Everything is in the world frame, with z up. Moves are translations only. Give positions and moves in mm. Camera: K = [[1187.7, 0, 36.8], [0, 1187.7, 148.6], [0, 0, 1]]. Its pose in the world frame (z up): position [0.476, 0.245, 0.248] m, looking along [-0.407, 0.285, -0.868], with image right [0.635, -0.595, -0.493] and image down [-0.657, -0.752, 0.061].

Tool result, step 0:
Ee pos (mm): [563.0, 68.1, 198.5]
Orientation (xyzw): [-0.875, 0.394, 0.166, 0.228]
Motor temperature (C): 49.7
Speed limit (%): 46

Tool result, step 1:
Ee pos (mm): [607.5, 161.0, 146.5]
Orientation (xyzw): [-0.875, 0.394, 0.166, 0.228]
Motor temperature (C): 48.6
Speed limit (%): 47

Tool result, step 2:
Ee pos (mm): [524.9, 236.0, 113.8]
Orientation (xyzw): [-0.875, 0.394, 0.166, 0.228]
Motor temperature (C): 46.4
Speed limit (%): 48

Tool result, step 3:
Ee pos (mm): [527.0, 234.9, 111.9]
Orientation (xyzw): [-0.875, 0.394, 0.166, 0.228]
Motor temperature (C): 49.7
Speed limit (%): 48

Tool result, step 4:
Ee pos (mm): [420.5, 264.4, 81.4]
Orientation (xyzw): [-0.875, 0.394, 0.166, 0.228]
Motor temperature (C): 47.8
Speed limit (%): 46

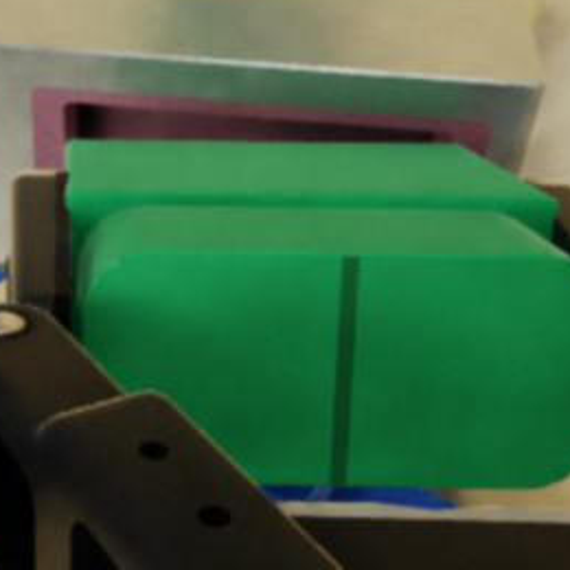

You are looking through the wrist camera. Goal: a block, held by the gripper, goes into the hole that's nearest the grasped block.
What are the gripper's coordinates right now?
[420.5, 264.4, 81.4]
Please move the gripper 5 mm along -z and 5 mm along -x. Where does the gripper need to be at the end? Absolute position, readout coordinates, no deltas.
[415.5, 264.4, 76.4]
